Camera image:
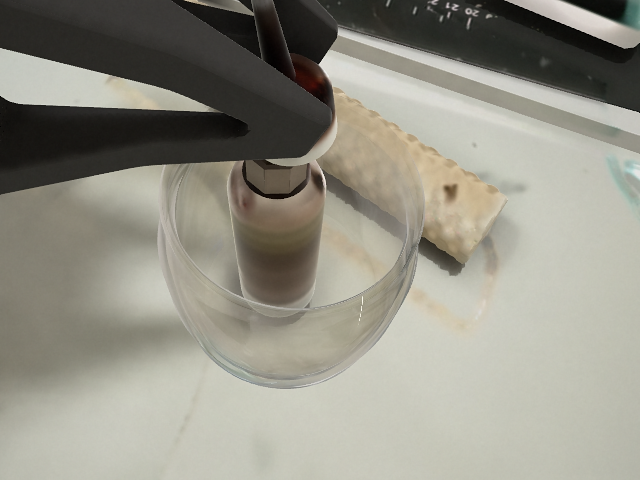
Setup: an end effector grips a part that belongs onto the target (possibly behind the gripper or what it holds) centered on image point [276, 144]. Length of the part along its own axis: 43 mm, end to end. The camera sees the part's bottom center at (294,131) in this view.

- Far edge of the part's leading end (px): (294,96)
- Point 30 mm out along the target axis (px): (278,49)
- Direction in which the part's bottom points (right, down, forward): [0.11, 0.44, 0.89]
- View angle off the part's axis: 37°
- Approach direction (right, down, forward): [-0.07, 0.48, 0.87]
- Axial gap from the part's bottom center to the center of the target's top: 5.0 mm
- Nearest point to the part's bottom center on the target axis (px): (276,130)
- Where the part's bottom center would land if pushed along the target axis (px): (293,145)
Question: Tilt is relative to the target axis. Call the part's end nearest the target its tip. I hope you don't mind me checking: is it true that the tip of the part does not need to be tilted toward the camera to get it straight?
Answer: No
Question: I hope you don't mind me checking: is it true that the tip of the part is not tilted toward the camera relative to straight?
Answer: Yes
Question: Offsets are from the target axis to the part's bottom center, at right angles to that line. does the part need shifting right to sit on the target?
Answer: no
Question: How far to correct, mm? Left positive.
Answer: 4.0 mm
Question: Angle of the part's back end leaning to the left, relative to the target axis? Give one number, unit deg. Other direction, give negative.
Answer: 10
